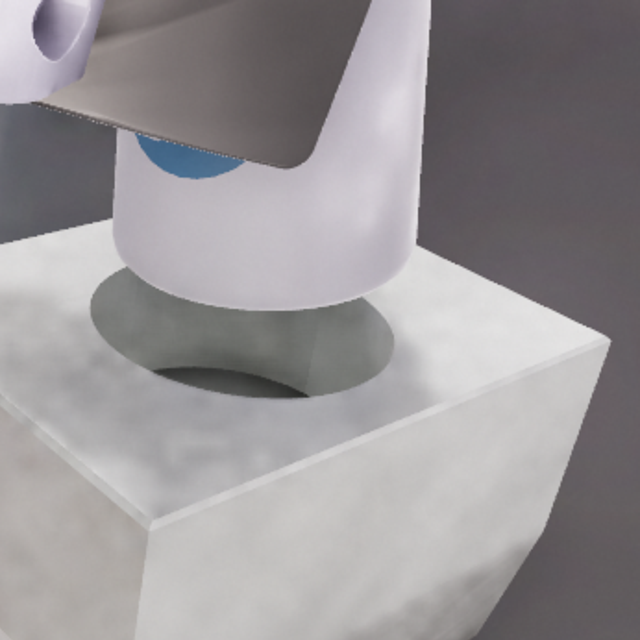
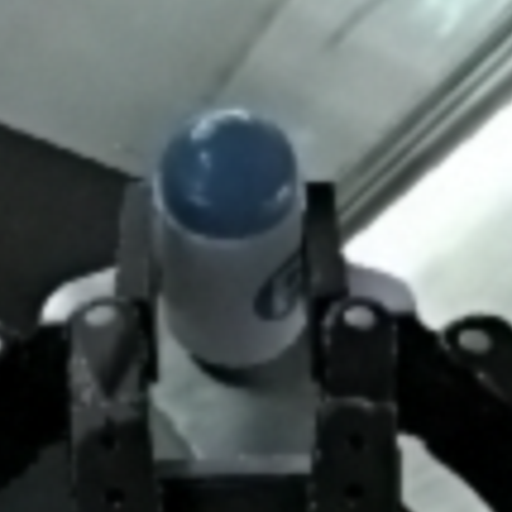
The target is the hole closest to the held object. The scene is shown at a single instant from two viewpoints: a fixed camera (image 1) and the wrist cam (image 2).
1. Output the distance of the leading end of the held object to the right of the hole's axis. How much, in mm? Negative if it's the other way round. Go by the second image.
-5.0

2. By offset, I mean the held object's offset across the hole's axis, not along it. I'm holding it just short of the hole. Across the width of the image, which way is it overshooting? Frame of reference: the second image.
To the left.

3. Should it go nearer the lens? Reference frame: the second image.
Yes

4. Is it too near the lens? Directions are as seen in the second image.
No

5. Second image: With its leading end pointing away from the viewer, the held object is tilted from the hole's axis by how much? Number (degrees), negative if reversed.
+6

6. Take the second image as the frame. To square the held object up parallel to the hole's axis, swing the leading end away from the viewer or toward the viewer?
Toward
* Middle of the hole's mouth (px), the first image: (240,318)
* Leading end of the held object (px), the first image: (259,253)
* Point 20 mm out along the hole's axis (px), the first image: (267,156)
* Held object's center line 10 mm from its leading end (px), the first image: (264,172)
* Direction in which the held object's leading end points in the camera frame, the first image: [0.04, 0.86, 0.51]
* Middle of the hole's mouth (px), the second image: (256,326)
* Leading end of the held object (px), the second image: (235,304)
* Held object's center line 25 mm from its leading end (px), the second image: (232,243)
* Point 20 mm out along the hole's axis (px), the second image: (257,273)
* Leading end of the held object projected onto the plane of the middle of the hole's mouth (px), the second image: (235,320)
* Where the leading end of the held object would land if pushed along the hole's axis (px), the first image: (251,300)
